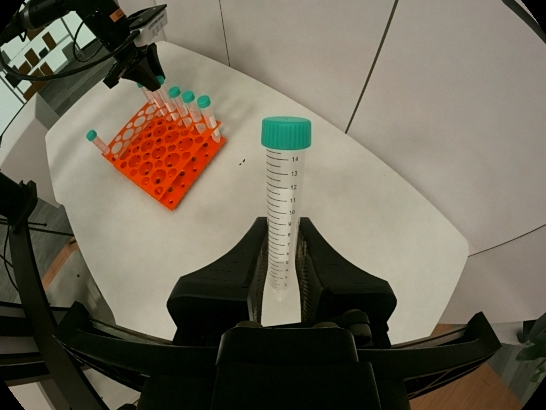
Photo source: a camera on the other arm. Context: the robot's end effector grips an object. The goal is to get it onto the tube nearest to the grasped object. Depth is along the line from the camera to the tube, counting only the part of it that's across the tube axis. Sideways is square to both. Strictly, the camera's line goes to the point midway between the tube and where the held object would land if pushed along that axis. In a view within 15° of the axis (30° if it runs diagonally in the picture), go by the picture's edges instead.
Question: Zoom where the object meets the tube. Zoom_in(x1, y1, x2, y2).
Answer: zoom_in(110, 50, 210, 150)
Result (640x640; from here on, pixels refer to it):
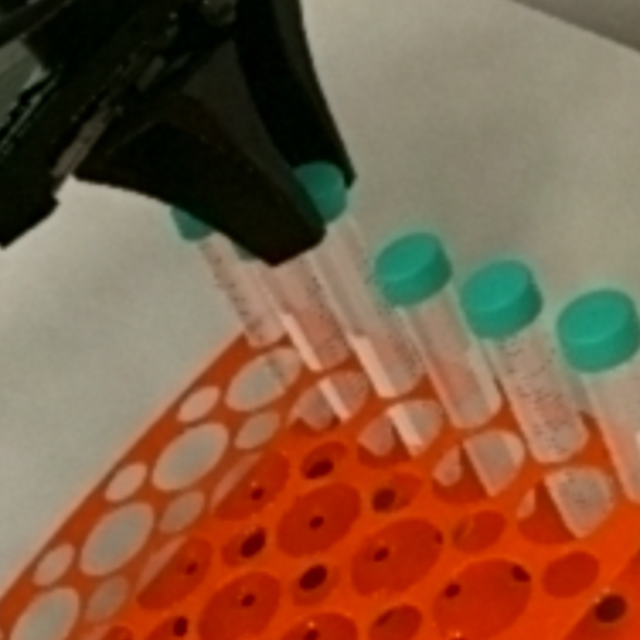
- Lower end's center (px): (313, 209)
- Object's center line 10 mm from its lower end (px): (307, 182)
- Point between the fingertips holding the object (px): (318, 221)
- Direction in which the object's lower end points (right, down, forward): [-0.16, 0.38, 0.91]
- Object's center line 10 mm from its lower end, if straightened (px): (301, 184)
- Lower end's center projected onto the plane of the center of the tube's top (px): (323, 229)
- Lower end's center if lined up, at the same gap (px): (319, 214)

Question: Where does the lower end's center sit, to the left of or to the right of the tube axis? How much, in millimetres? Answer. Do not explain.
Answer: 1.0 mm left

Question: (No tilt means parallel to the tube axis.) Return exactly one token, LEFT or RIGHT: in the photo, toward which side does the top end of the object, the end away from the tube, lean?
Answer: RIGHT

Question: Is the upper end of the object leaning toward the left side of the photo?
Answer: No

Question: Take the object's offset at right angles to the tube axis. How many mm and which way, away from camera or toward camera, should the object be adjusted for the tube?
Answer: 4.2 mm toward the camera.
